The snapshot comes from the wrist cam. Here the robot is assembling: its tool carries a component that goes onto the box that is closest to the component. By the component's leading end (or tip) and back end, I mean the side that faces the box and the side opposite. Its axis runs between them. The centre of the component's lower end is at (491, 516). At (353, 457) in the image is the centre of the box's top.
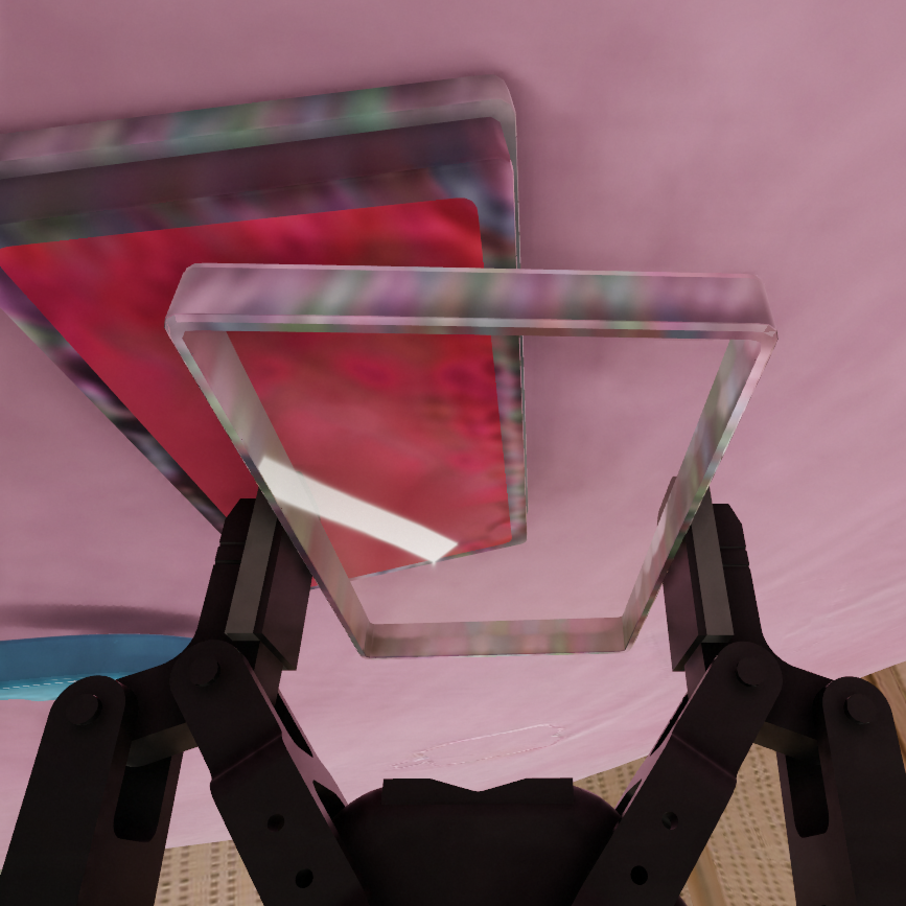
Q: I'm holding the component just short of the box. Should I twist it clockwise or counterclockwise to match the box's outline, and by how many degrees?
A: Counterclockwise, 3 degrees.
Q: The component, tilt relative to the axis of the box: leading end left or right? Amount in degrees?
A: right, 11°
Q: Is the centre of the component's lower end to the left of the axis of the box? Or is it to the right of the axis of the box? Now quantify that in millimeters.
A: right, 28 mm
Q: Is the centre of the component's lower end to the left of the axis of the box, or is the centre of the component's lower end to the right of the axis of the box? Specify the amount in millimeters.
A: right, 28 mm
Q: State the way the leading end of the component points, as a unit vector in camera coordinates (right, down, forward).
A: [-0.01, -0.86, 0.51]
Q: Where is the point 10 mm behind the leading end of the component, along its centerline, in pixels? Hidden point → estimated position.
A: (490, 556)
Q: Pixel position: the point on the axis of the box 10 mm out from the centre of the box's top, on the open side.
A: (355, 496)
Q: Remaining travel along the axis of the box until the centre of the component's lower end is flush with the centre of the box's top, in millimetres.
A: 15 mm
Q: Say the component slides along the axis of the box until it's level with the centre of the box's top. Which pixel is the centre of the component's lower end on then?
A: (481, 461)
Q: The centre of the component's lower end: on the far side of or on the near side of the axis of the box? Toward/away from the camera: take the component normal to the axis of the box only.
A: far side
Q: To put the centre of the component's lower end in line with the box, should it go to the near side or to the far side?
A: near side
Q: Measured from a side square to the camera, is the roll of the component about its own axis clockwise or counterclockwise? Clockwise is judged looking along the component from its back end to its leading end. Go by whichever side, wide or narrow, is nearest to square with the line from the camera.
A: counterclockwise
